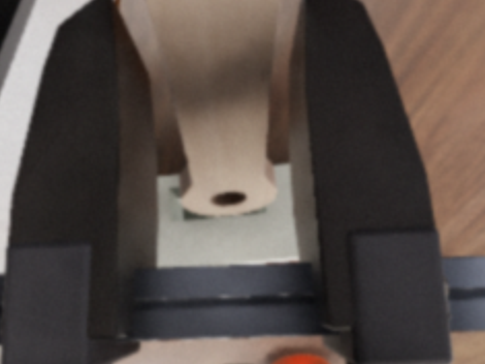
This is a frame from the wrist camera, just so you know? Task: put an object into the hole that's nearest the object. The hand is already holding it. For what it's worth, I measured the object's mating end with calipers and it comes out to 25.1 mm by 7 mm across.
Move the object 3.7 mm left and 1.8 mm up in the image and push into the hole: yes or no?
No. Swing the object's tail end 13° down in the image, pivoting on its leading end. Then make that move, and push it straight in.
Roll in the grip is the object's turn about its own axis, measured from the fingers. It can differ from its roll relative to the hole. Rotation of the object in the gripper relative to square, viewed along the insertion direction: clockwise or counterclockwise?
Counterclockwise
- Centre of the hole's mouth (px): (217, 200)
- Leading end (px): (229, 204)
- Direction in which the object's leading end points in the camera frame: [0.05, 0.34, 0.94]
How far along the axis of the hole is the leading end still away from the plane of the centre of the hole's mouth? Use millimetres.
Can't tell exactly from nearly end-on: about 0 to 11 mm. A look from the side would settle it.
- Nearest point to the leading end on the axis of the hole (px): (216, 198)
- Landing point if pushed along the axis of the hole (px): (229, 206)
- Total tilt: 13°
